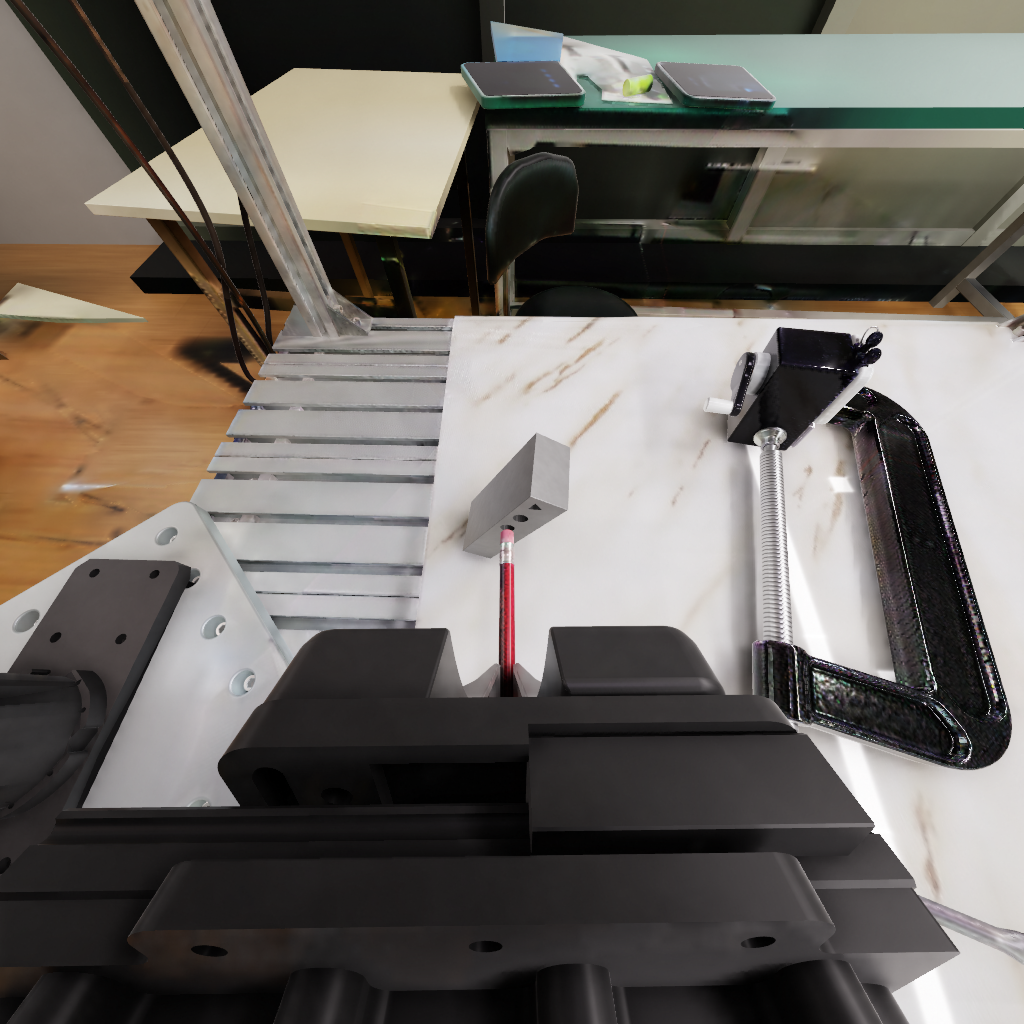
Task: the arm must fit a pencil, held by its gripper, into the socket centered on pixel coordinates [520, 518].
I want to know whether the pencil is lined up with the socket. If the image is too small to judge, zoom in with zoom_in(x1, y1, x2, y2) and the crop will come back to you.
zoom_in(460, 490, 570, 600)
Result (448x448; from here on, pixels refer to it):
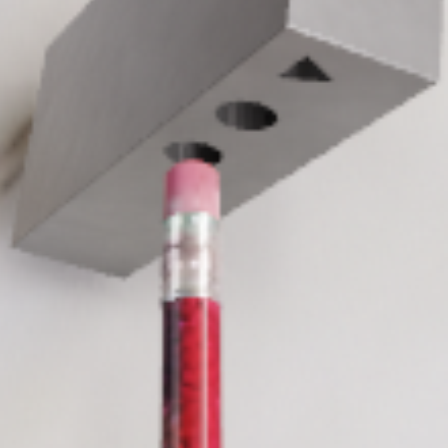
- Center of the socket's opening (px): [245, 115]
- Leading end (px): [192, 170]
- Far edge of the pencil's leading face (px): [191, 182]
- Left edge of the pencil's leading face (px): [164, 169]
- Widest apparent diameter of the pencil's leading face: 54 px
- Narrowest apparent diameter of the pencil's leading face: 25 px
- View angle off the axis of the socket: 63.4°
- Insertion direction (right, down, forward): [0.11, -0.88, 0.46]
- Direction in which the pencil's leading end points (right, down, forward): [-0.01, -0.86, 0.50]
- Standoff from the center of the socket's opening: 10.8 mm
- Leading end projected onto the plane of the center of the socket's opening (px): [200, 98]
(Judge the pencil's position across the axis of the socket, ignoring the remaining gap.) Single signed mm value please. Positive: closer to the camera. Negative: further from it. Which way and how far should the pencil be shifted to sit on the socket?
-3.7
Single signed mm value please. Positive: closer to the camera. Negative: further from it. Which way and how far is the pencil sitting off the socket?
3.7
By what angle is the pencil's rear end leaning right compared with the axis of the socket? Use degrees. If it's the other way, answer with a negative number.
6.2
